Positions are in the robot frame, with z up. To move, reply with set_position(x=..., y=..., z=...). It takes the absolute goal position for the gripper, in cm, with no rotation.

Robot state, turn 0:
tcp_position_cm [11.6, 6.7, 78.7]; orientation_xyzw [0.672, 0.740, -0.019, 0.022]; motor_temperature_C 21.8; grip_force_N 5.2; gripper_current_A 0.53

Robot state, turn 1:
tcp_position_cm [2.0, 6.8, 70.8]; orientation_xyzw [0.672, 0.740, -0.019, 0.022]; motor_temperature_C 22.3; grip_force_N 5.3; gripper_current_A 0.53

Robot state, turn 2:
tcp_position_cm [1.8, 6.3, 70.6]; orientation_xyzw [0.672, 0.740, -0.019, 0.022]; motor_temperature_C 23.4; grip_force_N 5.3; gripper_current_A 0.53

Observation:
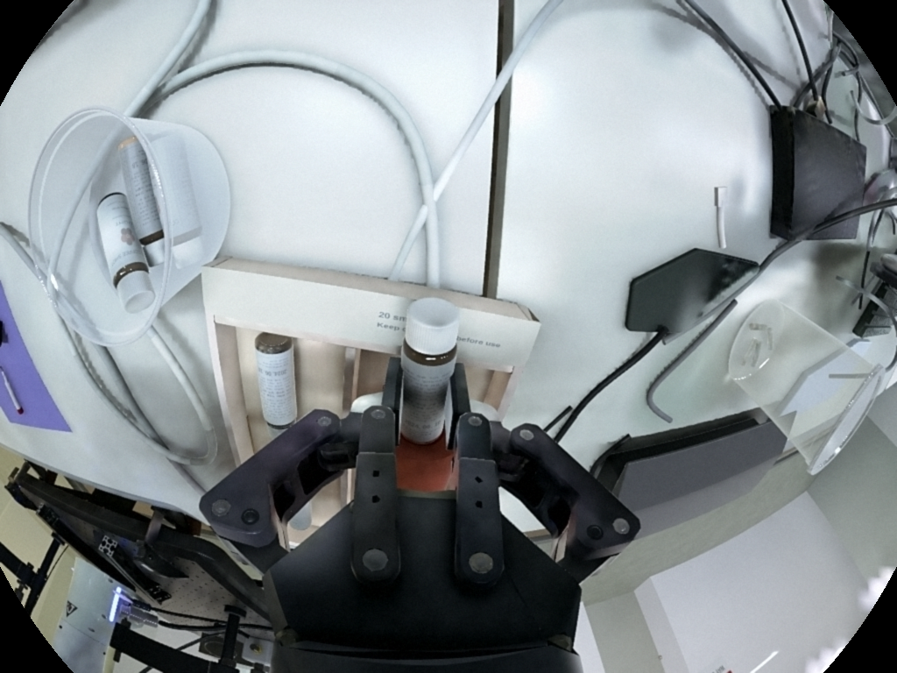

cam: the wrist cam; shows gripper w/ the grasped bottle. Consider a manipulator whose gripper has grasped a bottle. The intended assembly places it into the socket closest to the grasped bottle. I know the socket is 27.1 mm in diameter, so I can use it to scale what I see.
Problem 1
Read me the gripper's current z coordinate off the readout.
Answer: 70.6 cm

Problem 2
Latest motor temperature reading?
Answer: 23.4 C
